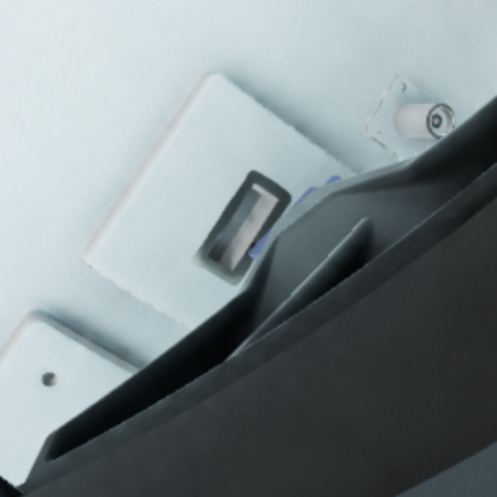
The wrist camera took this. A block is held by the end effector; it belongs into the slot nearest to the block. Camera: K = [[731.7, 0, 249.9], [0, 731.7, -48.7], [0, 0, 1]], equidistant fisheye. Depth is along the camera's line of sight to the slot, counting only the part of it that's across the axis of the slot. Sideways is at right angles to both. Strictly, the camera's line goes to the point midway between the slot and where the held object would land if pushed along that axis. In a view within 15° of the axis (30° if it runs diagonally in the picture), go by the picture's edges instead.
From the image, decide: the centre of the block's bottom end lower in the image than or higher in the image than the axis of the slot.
Higher
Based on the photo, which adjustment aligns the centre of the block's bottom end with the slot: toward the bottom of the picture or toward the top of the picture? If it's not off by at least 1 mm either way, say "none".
Down
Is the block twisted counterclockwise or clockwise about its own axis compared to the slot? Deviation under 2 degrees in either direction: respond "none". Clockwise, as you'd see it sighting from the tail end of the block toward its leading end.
Clockwise
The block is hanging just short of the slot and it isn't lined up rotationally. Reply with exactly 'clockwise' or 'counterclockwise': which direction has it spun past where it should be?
clockwise
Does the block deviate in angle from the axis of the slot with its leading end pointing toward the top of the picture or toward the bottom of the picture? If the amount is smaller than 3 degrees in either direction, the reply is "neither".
Down
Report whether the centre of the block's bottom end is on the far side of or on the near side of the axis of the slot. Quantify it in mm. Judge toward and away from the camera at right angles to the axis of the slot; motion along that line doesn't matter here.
2.1 mm to the far side
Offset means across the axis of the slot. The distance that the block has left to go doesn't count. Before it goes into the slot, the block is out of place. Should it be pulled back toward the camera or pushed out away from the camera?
Pulled back
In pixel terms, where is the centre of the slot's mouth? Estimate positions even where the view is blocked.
(244, 227)
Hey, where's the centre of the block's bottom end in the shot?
(290, 230)
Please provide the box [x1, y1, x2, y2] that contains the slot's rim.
[206, 182, 280, 273]
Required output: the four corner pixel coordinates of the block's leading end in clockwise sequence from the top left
(310, 186), (330, 209), (269, 275), (247, 252)
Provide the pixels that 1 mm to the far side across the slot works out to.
4.2
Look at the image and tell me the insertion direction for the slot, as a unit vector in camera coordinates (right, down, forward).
[-0.36, 0.19, 0.91]
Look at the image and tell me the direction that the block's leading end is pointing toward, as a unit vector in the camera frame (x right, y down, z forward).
[-0.36, 0.30, 0.88]
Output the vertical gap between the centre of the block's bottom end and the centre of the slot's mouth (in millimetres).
17.2
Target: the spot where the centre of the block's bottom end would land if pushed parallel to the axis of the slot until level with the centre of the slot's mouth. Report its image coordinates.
(257, 218)
